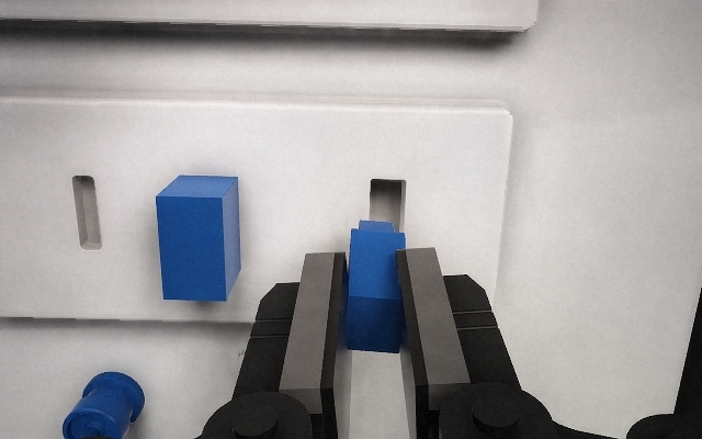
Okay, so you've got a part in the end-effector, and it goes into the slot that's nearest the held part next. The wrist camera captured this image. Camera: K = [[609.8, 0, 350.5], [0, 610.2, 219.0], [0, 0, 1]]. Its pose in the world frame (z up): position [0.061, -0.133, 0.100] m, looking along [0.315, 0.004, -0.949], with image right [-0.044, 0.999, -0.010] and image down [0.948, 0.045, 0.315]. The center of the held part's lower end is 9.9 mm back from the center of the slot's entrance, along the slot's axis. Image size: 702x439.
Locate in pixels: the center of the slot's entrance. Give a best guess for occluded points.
[386, 223]

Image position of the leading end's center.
[372, 264]

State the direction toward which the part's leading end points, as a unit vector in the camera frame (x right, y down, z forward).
[0.02, -0.31, 0.95]

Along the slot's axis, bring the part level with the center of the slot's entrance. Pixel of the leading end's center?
[371, 246]

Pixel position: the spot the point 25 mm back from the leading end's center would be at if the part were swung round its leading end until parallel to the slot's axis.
[375, 323]

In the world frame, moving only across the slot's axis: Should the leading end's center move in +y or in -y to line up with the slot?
+y

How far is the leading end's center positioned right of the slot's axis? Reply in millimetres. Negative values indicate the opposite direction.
-3.9

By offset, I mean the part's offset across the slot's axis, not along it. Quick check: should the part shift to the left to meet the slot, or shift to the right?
It should shift to the right.

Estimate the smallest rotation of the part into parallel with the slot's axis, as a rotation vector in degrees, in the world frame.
[-1, 0, 0]

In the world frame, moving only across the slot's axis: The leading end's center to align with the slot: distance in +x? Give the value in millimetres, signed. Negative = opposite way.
-5.5

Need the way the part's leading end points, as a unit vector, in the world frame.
[0.00, 0.01, -1.00]

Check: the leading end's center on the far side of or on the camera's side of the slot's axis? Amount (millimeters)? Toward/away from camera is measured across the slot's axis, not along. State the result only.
far side, 4.9 mm

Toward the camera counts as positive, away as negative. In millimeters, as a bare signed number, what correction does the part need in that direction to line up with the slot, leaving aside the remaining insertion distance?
4.9

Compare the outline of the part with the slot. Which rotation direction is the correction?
Counterclockwise

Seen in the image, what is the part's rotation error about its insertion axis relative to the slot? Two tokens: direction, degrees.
clockwise 4

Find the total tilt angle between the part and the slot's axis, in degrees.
1°
